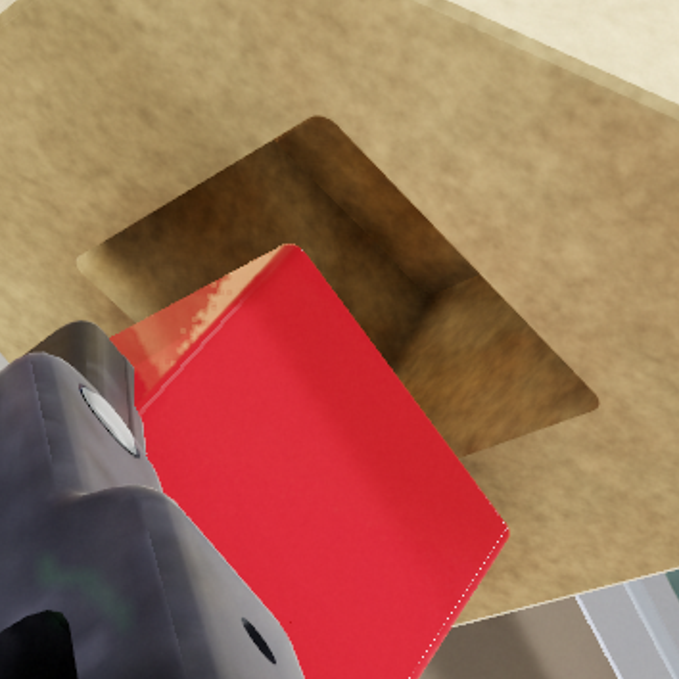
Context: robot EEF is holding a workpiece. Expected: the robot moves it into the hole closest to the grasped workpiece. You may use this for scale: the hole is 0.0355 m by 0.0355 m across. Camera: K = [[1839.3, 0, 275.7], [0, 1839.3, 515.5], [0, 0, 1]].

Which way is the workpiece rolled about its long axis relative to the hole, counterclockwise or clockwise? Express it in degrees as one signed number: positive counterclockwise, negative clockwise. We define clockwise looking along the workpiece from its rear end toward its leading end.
0
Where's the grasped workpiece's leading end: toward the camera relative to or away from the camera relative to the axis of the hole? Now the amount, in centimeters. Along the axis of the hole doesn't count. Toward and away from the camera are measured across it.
0.71 cm away
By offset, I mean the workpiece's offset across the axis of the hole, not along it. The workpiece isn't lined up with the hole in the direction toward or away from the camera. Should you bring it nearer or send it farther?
Nearer
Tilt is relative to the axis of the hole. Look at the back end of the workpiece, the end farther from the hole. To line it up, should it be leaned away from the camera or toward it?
Away
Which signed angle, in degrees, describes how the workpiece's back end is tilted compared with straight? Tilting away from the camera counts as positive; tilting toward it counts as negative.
-7°
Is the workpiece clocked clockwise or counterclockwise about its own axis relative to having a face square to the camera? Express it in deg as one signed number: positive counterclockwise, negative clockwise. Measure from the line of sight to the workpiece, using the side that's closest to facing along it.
-20
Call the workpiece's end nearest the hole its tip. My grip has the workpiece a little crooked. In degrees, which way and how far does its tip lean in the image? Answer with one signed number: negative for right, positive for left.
-9°
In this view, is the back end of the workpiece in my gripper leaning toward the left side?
Yes
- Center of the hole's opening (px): (327, 331)
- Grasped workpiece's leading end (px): (284, 442)
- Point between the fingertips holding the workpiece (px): (146, 575)
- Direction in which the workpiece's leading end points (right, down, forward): [0.48, -0.61, 0.63]
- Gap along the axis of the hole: 0.77 cm
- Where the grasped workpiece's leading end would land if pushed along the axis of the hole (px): (315, 380)
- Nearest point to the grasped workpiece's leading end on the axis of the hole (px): (295, 394)
